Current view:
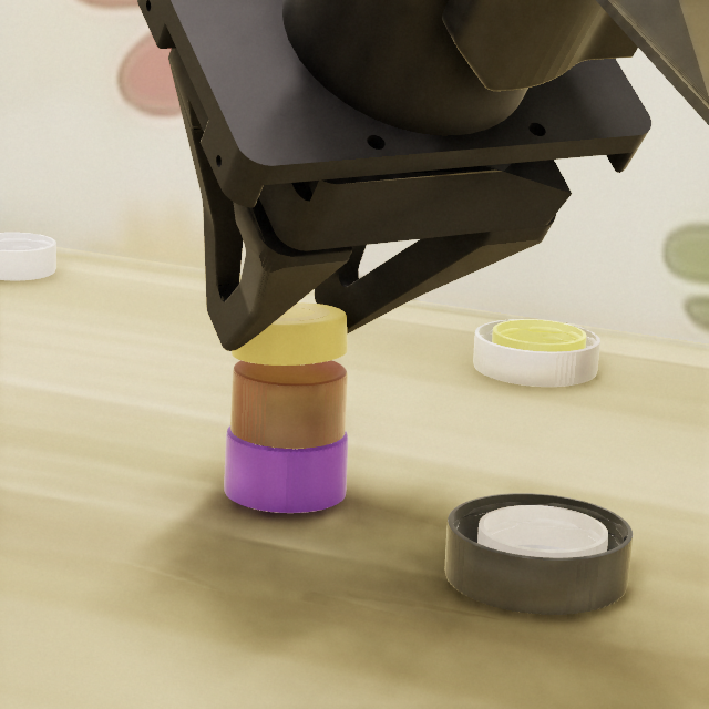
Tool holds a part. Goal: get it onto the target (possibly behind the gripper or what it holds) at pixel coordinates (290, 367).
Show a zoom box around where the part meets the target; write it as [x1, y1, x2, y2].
[180, 260, 370, 450]
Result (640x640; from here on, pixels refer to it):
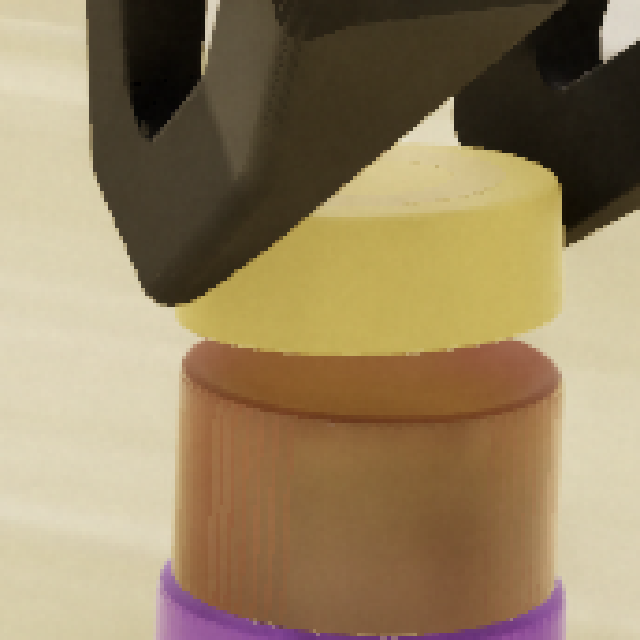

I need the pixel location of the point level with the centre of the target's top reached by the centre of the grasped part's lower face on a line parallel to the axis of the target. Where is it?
[367, 366]

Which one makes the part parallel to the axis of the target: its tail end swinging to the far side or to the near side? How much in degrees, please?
near side, 3°

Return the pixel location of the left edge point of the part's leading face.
[173, 315]

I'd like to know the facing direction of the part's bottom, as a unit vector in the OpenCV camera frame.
[0.02, 0.98, 0.22]

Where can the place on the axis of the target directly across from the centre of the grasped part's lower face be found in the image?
[374, 308]

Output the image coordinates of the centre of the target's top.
[372, 363]

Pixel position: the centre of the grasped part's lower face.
[369, 311]

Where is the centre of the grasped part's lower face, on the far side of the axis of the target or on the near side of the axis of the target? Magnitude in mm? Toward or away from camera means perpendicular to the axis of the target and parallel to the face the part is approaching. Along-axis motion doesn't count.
near side, 1 mm

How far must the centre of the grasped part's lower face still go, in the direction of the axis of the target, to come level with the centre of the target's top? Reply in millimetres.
4 mm

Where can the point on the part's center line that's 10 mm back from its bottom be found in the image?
[366, 181]

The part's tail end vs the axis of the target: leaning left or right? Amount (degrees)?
left, 3°

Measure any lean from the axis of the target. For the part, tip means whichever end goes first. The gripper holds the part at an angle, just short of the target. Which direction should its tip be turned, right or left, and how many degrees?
Left, 3 degrees

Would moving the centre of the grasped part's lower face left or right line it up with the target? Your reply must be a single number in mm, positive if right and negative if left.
0
